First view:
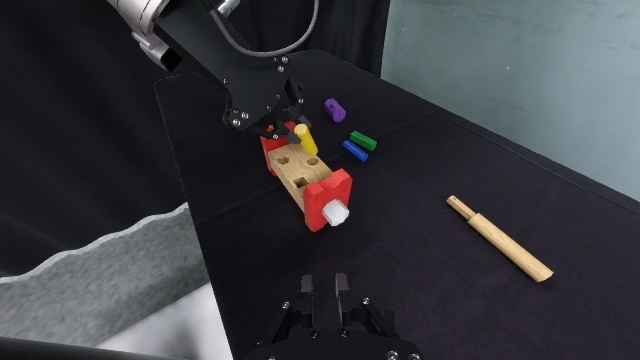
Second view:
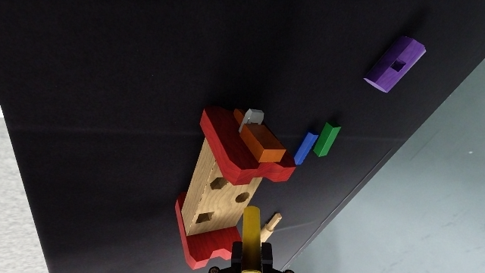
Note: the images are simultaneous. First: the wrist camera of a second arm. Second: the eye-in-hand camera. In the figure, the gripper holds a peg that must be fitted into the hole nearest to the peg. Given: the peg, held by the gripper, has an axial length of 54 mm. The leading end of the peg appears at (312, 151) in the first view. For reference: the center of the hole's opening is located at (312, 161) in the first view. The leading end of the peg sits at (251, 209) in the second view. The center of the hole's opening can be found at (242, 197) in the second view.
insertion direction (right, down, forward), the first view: [-0.01, 0.67, 0.75]
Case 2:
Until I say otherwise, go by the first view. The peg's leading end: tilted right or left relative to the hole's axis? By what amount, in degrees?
14° right
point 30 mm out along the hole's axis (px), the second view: (255, 224)
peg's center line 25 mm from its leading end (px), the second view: (251, 235)
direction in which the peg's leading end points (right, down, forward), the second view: [0.04, -0.67, 0.74]
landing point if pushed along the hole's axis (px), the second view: (244, 195)
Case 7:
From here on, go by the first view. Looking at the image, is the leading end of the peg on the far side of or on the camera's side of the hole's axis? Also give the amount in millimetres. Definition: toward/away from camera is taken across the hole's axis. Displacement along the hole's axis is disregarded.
3.1 mm to the far side
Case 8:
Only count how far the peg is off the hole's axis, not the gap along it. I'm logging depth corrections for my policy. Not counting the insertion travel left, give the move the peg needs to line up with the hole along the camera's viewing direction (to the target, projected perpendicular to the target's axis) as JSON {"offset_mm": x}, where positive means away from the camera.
{"offset_mm": -3.1}
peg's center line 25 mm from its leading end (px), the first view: (307, 142)
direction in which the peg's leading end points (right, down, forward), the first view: [0.22, 0.34, 0.91]
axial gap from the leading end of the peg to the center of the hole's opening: 16.4 mm
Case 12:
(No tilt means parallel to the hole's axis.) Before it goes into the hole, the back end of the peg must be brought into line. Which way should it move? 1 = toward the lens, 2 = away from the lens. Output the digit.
2
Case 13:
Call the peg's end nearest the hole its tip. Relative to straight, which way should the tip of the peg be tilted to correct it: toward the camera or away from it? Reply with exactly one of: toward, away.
toward
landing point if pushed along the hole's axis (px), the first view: (312, 160)
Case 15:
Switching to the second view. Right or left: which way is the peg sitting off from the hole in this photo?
right
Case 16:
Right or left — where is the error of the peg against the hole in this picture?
Right
